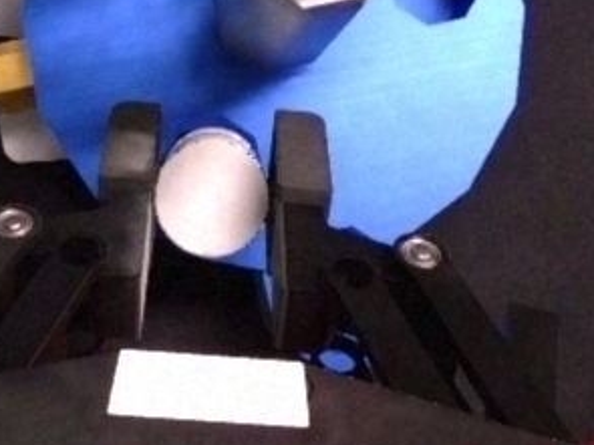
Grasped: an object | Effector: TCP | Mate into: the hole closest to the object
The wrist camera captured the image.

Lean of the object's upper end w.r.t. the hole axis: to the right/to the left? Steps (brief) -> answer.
Leading end at (212, 175)
30 mm back along its center line: (211, 197)
If it were straight, that would be at (221, 164)
The difference has a component of 9.9 px to the left
At about 6.39 px/mm, that's 9.9 / 6.39 = 1.5 mm
Its upper end leans asin(1.5 / 30) = 3° that way, so its leading end points to the right
=> left

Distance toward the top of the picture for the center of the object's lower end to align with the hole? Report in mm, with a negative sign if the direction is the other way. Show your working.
Leading end at (212, 175), hole at (212, 167)
Gap along the axis ≈ 2.5 mm
Pushed straight in, it lands at (211, 176)
Its miss has a component of 9.5 px toward the bottom of the picture
Scale that way ≈ 5.36 px/mm
Offset = 9.5 / 5.36 = 1.8 mm
=> 1.8

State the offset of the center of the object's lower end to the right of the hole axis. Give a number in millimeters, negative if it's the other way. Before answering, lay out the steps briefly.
Leading end at (212, 175), hole at (212, 167)
Gap along the axis ≈ 2.5 mm
Pushed straight in, it lands at (211, 176)
Its miss has a component of 0.8 px to the left
Scale that way ≈ 5.27 px/mm
Offset = 0.8 / 5.27 = 0.2 mm
=> -0.2

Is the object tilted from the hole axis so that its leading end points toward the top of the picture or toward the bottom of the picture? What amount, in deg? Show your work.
Leading end at (212, 175)
30 mm back along its center line: (211, 197)
If it were straight, that would be at (221, 164)
The difference has a component of 32.7 px toward the bottom of the picture
At about 6.52 px/mm, that's 32.7 / 6.52 = 5.0 mm
Its upper end leans asin(5.0 / 30) = 10° that way, so its leading end points toward the top of the picture
=> up, 10 degrees

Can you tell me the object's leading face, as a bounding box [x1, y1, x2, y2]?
[163, 127, 260, 224]

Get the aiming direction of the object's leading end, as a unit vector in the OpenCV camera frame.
[0.02, 0.08, 1.00]

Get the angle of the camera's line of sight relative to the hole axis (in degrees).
5 degrees

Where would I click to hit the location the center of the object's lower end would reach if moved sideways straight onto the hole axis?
(212, 166)
